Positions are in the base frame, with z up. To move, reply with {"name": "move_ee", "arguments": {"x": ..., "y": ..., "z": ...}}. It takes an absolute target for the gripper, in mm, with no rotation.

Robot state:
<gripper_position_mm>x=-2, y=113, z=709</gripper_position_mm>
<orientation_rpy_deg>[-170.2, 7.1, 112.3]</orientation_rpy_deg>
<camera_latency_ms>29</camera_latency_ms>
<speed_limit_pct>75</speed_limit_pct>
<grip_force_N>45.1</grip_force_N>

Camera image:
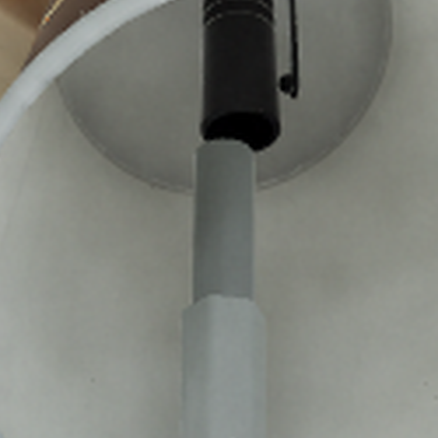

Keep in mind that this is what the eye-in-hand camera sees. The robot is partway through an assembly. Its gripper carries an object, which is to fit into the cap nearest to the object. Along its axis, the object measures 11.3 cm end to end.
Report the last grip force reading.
45.1 N
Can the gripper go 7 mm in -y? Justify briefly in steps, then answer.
Now at x=-2, y=113, z=709
Move by x=0, y=-7, z=0
x: -2 + 0 = -2
y: 113 - 7 = 106
z: 709 + 0 = 709
Answer: {"name": "move_ee", "arguments": {"x": -2, "y": 106, "z": 709}}
